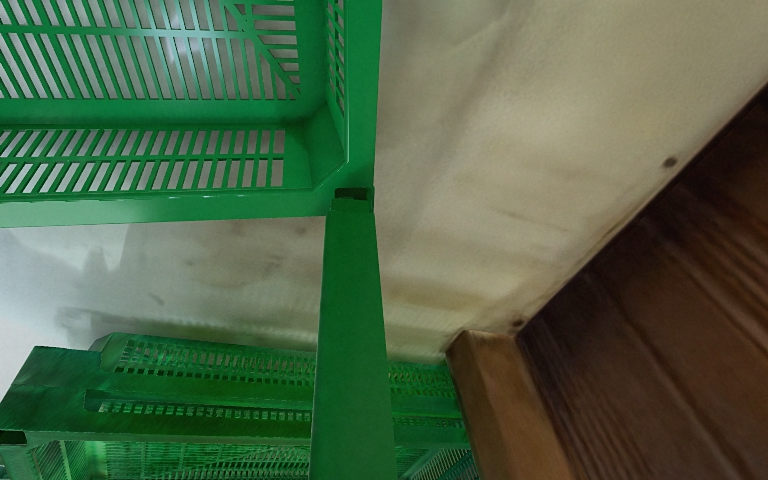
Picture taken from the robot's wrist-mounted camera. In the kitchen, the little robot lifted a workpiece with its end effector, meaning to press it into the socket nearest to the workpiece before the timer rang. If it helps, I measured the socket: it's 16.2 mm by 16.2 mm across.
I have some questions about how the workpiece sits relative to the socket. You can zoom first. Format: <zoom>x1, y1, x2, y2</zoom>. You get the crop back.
<zoom>250, 160, 430, 340</zoom>
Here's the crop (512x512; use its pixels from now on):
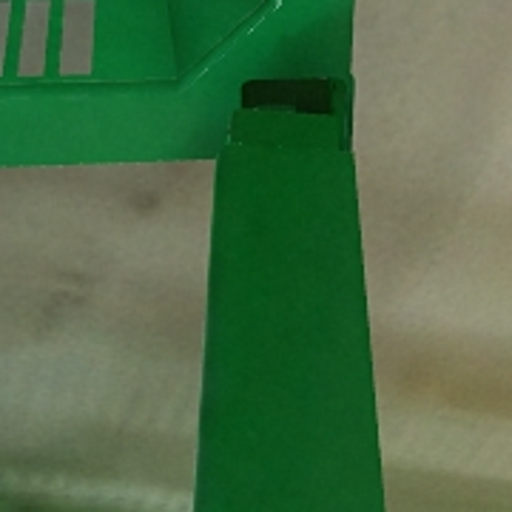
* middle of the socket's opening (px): [293, 122]
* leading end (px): [279, 153]
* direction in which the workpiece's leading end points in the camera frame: [-0.07, -0.64, 0.76]
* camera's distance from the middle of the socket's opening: 18.1 cm
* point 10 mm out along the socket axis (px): [298, 161]
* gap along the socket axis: 9 mm
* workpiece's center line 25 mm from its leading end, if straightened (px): [292, 266]
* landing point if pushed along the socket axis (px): [275, 119]
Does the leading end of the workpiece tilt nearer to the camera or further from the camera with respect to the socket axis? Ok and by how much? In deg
1° further
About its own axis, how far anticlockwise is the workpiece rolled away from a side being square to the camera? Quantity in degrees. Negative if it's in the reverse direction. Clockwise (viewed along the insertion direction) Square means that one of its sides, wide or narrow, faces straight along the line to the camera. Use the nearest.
-5
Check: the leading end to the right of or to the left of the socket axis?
left
